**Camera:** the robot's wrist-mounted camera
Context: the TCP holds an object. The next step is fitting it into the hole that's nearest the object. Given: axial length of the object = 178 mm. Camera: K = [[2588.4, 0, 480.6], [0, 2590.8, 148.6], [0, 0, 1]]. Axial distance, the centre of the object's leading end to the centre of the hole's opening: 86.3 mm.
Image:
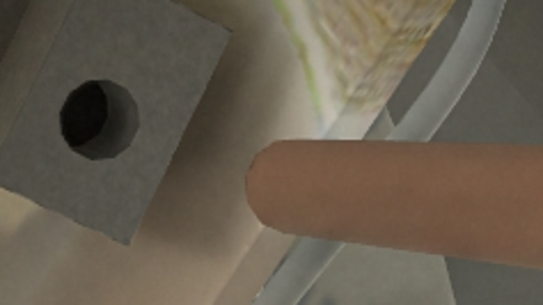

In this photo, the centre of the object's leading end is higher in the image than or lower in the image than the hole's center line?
Higher
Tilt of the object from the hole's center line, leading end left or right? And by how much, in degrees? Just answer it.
0.6° right
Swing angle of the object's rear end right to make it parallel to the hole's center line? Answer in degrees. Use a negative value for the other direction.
0.6
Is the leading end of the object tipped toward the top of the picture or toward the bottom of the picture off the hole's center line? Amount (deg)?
4.9° down
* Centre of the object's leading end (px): (290, 185)
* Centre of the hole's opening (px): (99, 119)
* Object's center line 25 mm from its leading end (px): (370, 192)
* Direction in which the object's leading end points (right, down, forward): [-0.36, -0.01, 0.93]
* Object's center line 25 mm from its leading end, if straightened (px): (373, 216)
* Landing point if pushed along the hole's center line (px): (90, 113)
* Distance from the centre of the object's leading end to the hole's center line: 1 mm
